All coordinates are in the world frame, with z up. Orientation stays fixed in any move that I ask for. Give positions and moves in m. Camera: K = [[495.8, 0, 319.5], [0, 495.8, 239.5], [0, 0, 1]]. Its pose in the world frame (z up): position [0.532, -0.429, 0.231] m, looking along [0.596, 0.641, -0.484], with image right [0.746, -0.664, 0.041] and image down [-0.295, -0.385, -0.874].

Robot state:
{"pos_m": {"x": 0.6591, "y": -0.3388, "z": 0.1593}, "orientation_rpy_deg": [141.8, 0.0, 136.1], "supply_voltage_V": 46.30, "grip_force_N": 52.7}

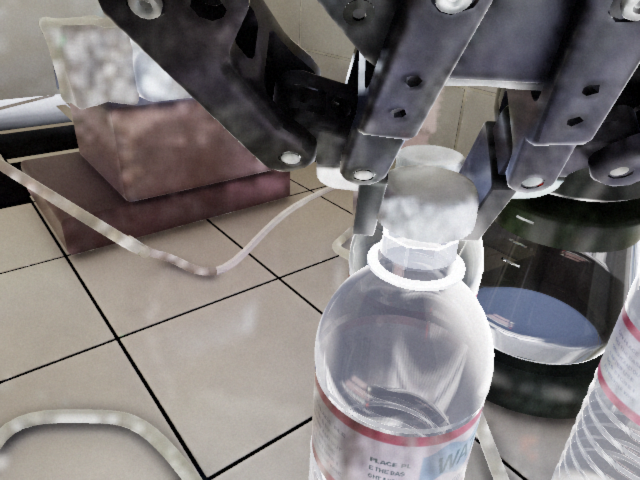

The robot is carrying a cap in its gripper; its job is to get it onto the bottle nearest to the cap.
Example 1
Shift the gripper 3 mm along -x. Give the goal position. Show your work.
Now at {"x": 0.6591, "y": -0.3388, "z": 0.1593}
Move by {"x": -0.0030, "y": 0.0000, "z": 0.0000}
x: 0.6591 - 0.0030 = 0.6561
y: -0.3388 + 0.0000 = -0.3388
z: 0.1593 + 0.0000 = 0.1593
Final answer: {"x": 0.6561, "y": -0.3388, "z": 0.1593}
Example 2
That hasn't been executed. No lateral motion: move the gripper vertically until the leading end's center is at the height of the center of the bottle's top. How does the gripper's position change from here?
{"x": 0.0000, "y": 0.0000, "z": -0.0069}
